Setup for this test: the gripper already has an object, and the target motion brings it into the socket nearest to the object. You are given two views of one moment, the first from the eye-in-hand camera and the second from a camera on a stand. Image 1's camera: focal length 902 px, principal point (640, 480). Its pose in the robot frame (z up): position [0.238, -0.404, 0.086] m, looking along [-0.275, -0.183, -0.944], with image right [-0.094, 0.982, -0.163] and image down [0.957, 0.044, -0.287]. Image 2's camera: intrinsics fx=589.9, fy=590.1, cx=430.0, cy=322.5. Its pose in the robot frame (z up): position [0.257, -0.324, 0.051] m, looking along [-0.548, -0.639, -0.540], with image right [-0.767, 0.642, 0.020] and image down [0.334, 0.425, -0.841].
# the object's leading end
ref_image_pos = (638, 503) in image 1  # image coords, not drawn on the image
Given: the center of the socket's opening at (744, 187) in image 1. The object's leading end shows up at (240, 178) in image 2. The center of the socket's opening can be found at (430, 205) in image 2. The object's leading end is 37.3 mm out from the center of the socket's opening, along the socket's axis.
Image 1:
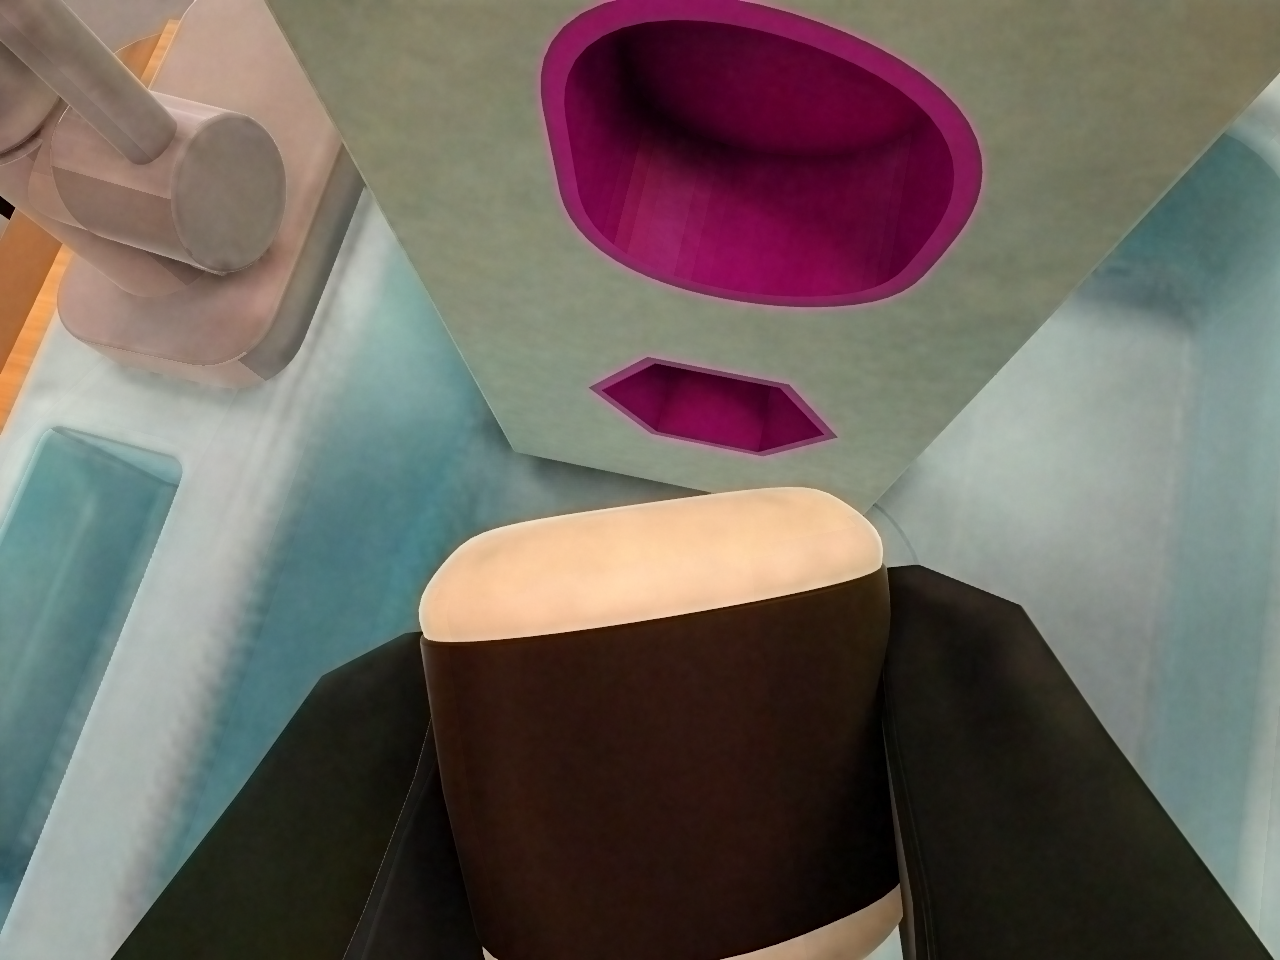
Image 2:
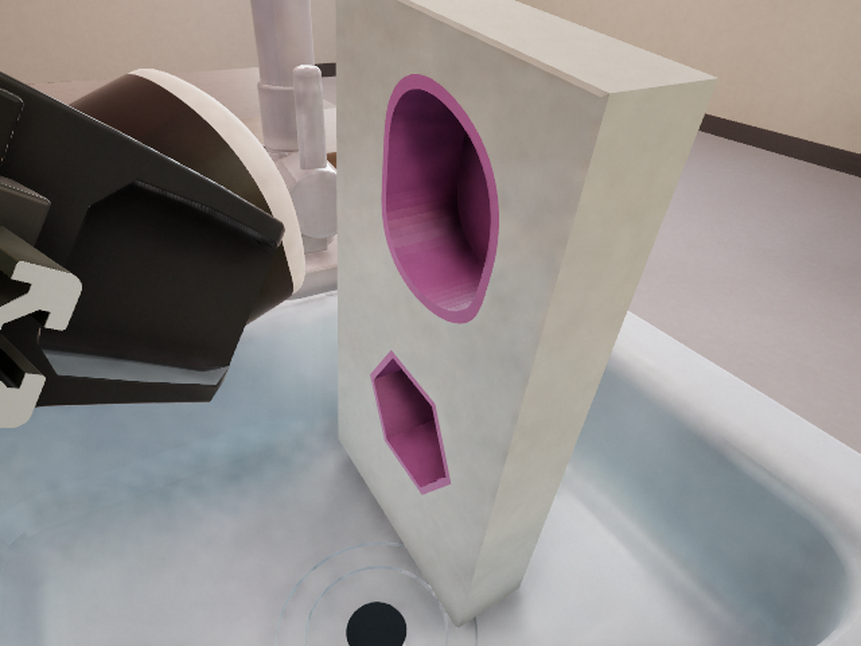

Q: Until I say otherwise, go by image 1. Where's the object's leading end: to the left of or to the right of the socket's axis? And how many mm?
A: left, 3.1 mm
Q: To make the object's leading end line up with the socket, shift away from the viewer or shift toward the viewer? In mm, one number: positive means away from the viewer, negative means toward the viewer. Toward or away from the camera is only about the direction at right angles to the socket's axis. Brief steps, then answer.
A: Image 1: leading end at (638, 503), socket at (744, 187)
Image 2: leading end at (240, 178), socket at (430, 205)
Let g be the gap along the axis, d the offset away from image 1's camera, and s the offset to the right in image 1
s ≈ -3.1 mm
In image 1 it looks 24.9 mm out along the axis: 0.84 g + 0.55 d + 0.01 s = 24.9
In image 2 it looks -11.0 mm across the axis (down is positive): 0.8 d + 0.59 s = -11.0
Solving: g = 37.2 mm, d = -11.5 mm
Answer: +11.5
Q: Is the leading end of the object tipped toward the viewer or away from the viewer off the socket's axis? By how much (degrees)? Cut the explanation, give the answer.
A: toward, 13°
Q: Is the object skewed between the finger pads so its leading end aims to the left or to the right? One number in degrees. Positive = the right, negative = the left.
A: -1
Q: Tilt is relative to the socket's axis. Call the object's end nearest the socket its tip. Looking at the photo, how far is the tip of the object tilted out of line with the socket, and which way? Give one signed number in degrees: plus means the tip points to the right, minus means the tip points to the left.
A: -21°
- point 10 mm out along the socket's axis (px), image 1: (725, 274)
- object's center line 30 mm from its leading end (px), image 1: (692, 883)
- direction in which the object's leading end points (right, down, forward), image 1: [-0.14, -0.99, 0.04]
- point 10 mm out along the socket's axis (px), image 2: (387, 214)
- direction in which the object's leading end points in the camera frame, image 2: [0.61, -0.62, 0.49]
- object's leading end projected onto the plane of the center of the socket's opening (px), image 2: (429, 147)
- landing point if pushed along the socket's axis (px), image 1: (728, 109)
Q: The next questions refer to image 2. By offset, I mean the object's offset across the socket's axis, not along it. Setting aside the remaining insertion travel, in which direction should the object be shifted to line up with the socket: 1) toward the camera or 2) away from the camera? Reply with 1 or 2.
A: 2
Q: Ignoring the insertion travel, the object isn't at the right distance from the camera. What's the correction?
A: Move it farther from the camera.
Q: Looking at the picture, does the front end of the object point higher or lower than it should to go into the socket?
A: higher
